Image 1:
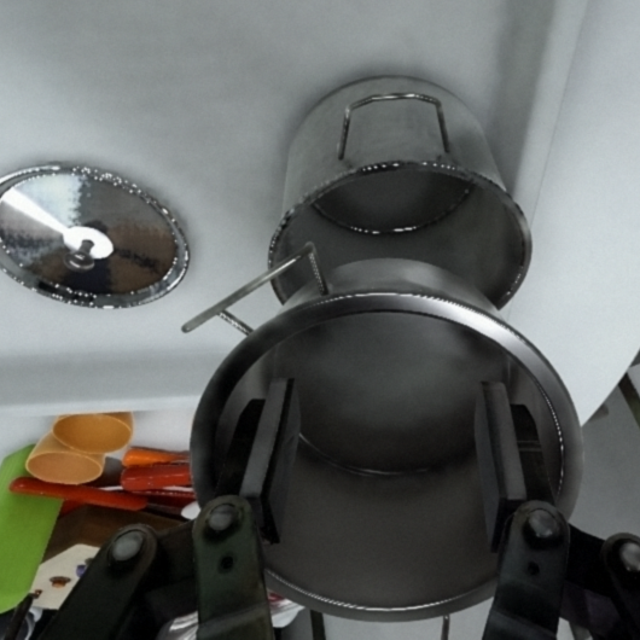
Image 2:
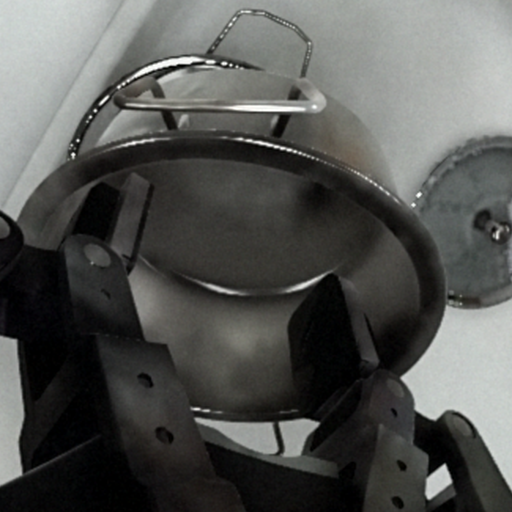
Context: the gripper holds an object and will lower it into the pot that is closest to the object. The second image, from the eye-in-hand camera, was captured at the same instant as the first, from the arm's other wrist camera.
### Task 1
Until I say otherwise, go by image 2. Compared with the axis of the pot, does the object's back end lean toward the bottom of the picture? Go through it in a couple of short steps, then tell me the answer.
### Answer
Leading end at (242, 197)
50 mm back along its center line: (217, 336)
If it were straight, that would be at (252, 262)
The difference has a component of 82.9 px toward the bottom of the picture
At about 4.16 px/mm, that's 82.9 / 4.16 = 19.9 mm
Its back end leans asin(19.9 / 50) = 23° that way, so its leading end points toward the top of the picture
=> Yes
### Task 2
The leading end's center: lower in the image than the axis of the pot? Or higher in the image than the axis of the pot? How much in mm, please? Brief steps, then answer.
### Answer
Leading end at (242, 197), pot at (198, 193)
Gap along the axis ≈ 33.8 mm
Pushed straight in, it lands at (237, 170)
Its miss has a component of 22.9 px toward the top of the picture
Scale that way ≈ 2.8 px/mm
Offset = 22.9 / 2.8 = 8.2 mm
=> Higher, 8.2 mm
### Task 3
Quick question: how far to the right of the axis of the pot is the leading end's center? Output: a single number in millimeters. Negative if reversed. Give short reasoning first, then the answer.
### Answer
Leading end at (242, 197), pot at (198, 193)
Gap along the axis ≈ 33.8 mm
Pushed straight in, it lands at (237, 170)
Its miss has a component of 39.4 px to the right
Scale that way ≈ 2.92 px/mm
Offset = 39.4 / 2.92 = 13.5 mm
=> 13.5
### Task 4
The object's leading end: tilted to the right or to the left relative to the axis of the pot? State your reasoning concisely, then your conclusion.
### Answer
Leading end at (242, 197)
50 mm back along its center line: (217, 336)
If it were straight, that would be at (252, 262)
The difference has a component of 33.8 px to the left
At about 4.78 px/mm, that's 33.8 / 4.78 = 7.1 mm
Its back end leans asin(7.1 / 50) = 8° that way, so its leading end points to the right
=> Right
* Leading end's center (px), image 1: (389, 374)
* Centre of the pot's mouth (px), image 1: (402, 270)
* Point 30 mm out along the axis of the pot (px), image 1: (411, 338)
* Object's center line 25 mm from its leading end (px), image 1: (388, 422)
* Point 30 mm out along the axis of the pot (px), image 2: (195, 220)
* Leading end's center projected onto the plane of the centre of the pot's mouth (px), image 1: (382, 296)
